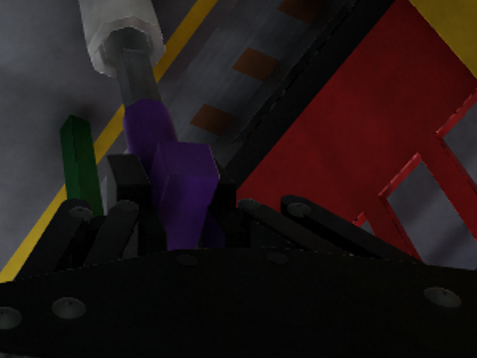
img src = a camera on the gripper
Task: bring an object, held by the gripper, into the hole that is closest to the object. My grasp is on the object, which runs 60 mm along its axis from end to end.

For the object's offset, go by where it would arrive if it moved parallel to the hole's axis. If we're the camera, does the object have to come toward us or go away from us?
toward us

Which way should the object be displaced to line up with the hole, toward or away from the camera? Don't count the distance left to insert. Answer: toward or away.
toward

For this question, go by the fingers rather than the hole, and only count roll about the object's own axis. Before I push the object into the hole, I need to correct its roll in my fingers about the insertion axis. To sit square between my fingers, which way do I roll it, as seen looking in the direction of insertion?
Counterclockwise

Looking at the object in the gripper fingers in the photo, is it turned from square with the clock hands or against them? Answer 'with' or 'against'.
with

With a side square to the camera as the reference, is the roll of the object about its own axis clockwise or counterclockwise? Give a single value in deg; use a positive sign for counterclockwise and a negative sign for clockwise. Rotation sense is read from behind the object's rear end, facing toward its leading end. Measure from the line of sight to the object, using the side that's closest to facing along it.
-23

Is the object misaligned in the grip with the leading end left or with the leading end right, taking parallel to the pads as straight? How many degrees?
0°

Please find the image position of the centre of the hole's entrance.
(126, 49)

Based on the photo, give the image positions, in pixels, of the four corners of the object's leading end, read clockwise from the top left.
(121, 46), (144, 48), (139, 67), (116, 65)

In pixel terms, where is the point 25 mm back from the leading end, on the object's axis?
(146, 119)

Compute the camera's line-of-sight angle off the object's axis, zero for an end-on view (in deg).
40

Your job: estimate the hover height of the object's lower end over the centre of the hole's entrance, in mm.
0.5

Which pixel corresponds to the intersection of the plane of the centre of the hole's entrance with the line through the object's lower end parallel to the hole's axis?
(130, 55)
